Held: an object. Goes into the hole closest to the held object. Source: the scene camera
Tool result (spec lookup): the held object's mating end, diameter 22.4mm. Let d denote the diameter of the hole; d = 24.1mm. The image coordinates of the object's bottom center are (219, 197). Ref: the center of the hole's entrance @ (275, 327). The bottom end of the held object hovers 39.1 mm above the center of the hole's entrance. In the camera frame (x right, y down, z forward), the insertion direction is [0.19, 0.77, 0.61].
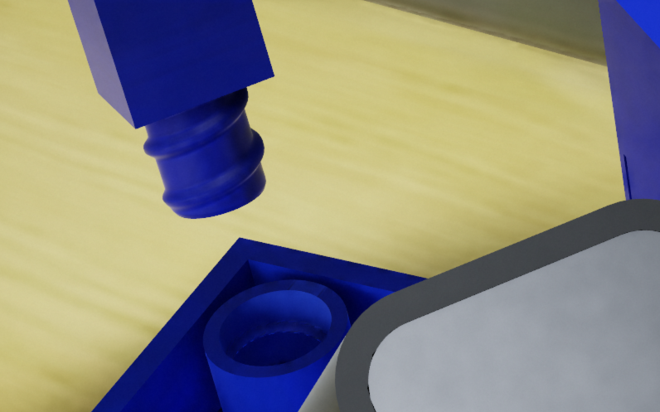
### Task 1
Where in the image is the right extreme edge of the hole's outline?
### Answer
(330, 312)
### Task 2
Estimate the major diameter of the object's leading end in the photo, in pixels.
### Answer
100 px
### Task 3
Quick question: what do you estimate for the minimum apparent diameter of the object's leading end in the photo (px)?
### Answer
35 px
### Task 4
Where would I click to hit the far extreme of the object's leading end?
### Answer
(214, 180)
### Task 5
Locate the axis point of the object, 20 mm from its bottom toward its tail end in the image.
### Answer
(191, 107)
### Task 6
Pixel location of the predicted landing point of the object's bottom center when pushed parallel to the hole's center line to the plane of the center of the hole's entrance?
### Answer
(259, 341)
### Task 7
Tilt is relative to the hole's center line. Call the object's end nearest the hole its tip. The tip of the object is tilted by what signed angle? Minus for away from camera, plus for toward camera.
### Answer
+15°
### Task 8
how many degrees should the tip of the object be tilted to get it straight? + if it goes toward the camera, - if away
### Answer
-15°
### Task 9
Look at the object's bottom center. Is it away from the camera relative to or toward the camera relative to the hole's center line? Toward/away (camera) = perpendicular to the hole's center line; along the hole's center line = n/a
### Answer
toward
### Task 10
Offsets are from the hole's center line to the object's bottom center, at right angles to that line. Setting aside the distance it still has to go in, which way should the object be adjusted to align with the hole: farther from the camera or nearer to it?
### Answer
Farther
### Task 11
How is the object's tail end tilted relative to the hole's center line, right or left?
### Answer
left
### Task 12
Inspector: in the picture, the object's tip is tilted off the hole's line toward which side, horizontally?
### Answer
Right
